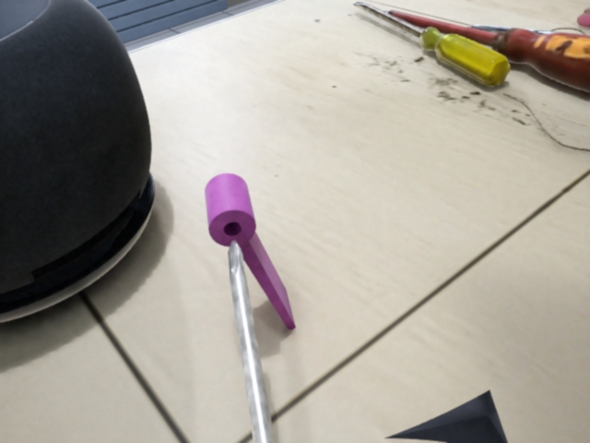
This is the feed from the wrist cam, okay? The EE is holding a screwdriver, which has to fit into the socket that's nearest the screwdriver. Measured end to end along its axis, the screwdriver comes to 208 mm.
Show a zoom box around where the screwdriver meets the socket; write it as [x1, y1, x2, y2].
[160, 200, 260, 300]
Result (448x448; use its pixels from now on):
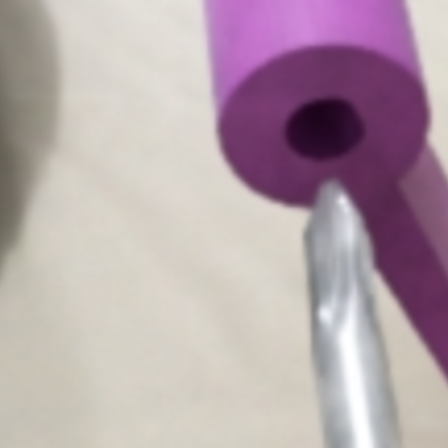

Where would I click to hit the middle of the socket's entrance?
[325, 129]

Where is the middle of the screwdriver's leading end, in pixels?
[329, 184]

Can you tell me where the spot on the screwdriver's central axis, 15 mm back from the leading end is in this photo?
[354, 342]

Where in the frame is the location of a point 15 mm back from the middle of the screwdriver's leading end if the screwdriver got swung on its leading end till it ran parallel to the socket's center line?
[351, 314]

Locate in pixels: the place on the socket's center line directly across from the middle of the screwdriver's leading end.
[334, 184]

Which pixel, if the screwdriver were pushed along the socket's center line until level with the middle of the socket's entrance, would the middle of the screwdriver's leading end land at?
[320, 129]

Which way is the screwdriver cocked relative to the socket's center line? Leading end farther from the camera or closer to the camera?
closer

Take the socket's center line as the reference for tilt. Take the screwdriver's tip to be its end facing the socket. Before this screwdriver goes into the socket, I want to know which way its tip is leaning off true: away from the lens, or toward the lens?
Toward the lens
